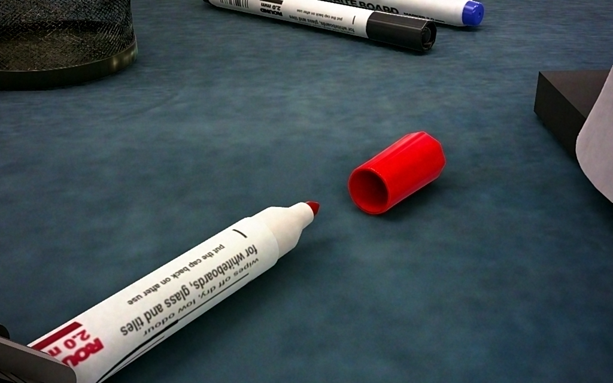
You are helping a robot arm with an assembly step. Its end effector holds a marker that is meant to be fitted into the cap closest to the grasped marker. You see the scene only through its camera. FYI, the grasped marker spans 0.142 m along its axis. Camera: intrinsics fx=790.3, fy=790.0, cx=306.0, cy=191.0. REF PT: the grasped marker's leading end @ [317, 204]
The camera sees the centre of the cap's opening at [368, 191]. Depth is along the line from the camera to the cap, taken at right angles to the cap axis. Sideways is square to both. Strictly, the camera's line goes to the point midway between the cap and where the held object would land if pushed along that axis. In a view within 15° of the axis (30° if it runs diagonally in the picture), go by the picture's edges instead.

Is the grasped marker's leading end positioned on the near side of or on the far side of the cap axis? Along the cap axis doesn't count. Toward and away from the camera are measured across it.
far side
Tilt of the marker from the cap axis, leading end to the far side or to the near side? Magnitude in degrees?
0°
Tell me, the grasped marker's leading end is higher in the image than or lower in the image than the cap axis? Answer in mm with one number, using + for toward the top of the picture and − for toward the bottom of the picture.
4.8
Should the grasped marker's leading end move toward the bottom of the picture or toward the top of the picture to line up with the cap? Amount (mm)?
4.8 mm down
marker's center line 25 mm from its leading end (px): [260, 240]
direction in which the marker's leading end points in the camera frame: [0.60, -0.36, 0.71]
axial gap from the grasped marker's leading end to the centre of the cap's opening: 18.5 mm
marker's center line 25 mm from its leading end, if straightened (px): [260, 241]
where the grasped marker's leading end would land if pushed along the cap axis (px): [354, 181]
